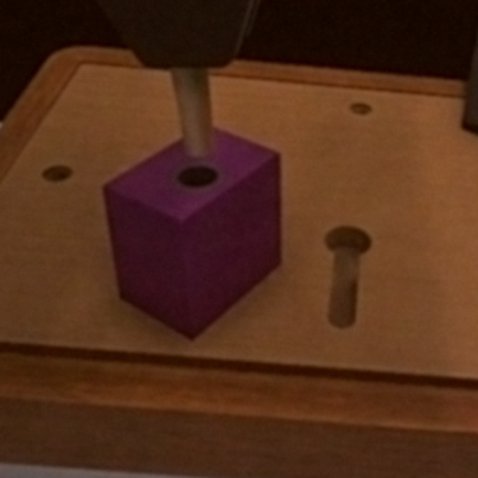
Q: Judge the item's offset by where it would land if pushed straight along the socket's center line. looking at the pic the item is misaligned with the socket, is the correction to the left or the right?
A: to the left
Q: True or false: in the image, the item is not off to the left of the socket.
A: True
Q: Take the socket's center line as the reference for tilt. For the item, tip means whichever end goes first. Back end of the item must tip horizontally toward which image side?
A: Right
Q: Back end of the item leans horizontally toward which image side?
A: Left
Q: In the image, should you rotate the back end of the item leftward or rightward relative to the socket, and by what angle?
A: Rightward, 3°
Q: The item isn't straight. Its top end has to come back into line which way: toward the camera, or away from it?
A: toward
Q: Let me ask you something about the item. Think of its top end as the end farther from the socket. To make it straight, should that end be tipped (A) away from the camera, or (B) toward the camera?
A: B
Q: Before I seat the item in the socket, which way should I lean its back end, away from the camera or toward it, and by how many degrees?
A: Toward the camera, by 5 degrees.
